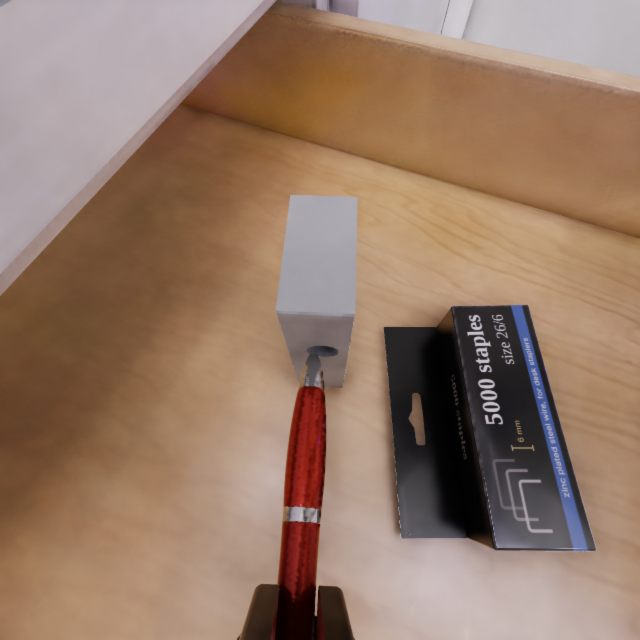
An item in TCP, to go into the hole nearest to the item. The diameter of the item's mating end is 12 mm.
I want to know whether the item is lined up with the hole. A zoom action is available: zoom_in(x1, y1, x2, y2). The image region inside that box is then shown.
zoom_in(200, 330, 370, 500)
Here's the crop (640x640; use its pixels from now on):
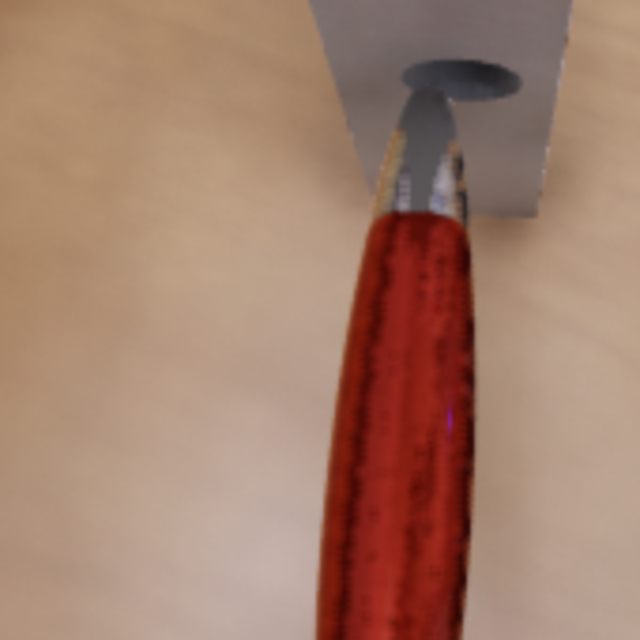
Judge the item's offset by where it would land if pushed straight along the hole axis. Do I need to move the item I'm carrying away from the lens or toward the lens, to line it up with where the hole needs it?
I need to move it away from the lens.
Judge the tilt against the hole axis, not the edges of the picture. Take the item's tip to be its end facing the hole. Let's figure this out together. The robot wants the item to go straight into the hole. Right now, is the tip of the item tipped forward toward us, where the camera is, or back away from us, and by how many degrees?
Back away from us, 9 degrees.
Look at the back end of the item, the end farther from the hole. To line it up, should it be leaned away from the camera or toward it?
Away
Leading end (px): (429,93)
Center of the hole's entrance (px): (461,81)
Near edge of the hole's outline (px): (463,59)
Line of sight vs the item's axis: 63 degrees
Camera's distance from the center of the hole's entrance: 13.7 cm
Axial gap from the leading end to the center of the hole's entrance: 2.7 mm
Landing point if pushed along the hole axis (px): (431,68)
